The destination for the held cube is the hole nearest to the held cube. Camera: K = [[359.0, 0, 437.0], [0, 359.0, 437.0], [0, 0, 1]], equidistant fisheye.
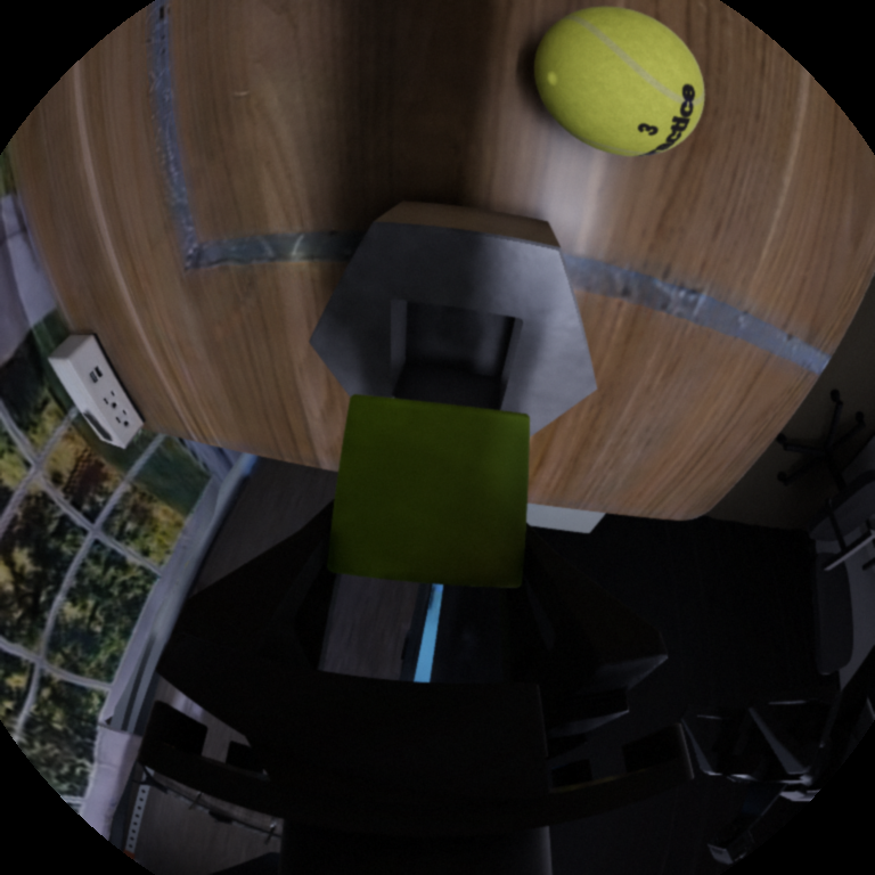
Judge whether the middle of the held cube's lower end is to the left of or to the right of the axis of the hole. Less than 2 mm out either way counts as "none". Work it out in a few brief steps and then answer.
Leading end at (434, 427), hole at (450, 361)
Gap along the axis ≈ 45.2 mm
Pushed straight in, it lands at (451, 359)
Its miss has a component of 0.5 px right
Scale that way ≈ 2.12 px/mm
Offset = 0.5 / 2.12 = 0.2 mm
So: none
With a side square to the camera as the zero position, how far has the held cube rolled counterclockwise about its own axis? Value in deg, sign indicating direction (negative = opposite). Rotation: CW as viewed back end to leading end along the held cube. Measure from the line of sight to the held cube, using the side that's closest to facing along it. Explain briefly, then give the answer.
Across its leading end, its midline runs from (360, 419) to (507, 435)
Square to the camera, that would run from (361, 421) to (508, 435)
So it's rolled about 3° clockwise
So: -3
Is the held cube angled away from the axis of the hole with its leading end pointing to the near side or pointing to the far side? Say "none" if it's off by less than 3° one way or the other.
near side
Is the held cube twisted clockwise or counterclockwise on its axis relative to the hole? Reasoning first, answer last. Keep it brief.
Across its leading end, its midline runs from (360, 419) to (507, 435)
Matched to the hole, that would run from (361, 421) to (508, 434)
So it's rolled about 4° clockwise
So: clockwise
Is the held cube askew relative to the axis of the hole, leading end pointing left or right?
left
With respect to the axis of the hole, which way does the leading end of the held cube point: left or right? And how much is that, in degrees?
left, 8°
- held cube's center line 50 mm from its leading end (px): (422, 561)
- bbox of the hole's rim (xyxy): [390, 298, 524, 415]
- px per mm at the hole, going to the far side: 1.7
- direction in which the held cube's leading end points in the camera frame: [0.09, -0.96, 0.26]
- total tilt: 27°
